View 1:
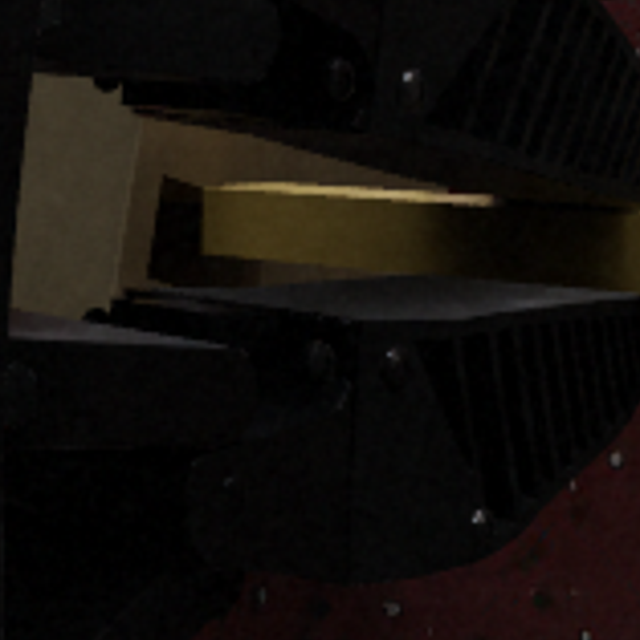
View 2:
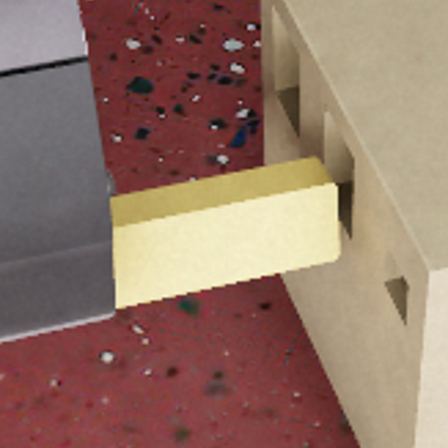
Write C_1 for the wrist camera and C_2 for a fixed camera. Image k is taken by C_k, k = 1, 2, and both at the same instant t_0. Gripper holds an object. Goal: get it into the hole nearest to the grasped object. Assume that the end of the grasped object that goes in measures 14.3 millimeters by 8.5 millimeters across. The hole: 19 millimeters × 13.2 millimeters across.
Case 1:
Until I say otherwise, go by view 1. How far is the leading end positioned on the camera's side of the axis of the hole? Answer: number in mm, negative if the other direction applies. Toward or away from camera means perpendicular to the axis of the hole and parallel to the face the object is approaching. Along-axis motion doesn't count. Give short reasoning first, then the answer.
View 1: leading end at (236, 217), hole at (201, 240)
View 2: leading end at (329, 207), hole at (338, 173)
Let g be the gap along the axis, d the offset away from view 1's camera, and s the offset downward in view 1
s ≈ -3.3 mm
In view 1 it looks 4.5 mm out along the axis: 0.74 g + 0.68 d + 0.01 s = 4.5
In view 2 it looks 4.9 mm across the axis (down is positive): 0.77 d - 0.63 s = 4.9
Solving: g = 2.8 mm, d = 3.7 mm
=> -3.7
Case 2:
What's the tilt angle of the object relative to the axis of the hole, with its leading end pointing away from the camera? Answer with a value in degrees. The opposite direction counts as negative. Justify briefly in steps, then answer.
Leading end at (236, 217)
50 mm back along its center line: (544, 240)
If it were straight, that would be at (554, 234)
The difference has a component of 9.0 px nearer to the camera
At about 4.27 px/mm, that's 9.0 / 4.27 = 2.1 mm
Its tail end leans asin(2.1 / 50) = 2° that way, so its leading end points further from the camera
=> 2
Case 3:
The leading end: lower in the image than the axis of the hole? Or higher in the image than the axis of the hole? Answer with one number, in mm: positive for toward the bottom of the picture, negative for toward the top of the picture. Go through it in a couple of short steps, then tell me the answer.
Leading end at (236, 217), hole at (201, 240)
Gap along the axis ≈ 2.8 mm
Pushed straight in, it lands at (220, 216)
Its miss has a component of 25.1 px toward the top of the picture
Scale that way ≈ 7.72 px/mm
Offset = 25.1 / 7.72 = 3.3 mm
=> -3.3
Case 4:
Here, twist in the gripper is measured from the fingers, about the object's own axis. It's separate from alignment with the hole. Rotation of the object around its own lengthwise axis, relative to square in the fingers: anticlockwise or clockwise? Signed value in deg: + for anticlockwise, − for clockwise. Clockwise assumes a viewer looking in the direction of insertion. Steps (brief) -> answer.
Across its leading end, its midline runs from (235, 249) to (236, 184)
Square in the fingers, that would run from (233, 249) to (238, 184)
So it's rolled about 6° anticlockwise
=> 6
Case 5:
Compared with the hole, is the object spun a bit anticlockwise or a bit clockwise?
anticlockwise
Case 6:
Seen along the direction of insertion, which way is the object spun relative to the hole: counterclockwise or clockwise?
It's spun counterclockwise.
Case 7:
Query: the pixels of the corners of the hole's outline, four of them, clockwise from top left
(162, 174), (253, 204), (239, 301), (146, 279)
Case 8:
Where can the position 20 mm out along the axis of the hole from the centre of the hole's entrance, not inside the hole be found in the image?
(316, 247)
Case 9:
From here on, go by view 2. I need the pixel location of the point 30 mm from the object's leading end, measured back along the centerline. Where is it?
(142, 247)
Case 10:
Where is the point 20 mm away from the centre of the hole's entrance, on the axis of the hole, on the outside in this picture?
(216, 204)
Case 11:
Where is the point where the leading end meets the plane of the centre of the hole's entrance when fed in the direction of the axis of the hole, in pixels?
(346, 203)
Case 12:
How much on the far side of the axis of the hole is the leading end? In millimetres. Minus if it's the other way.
-0.2
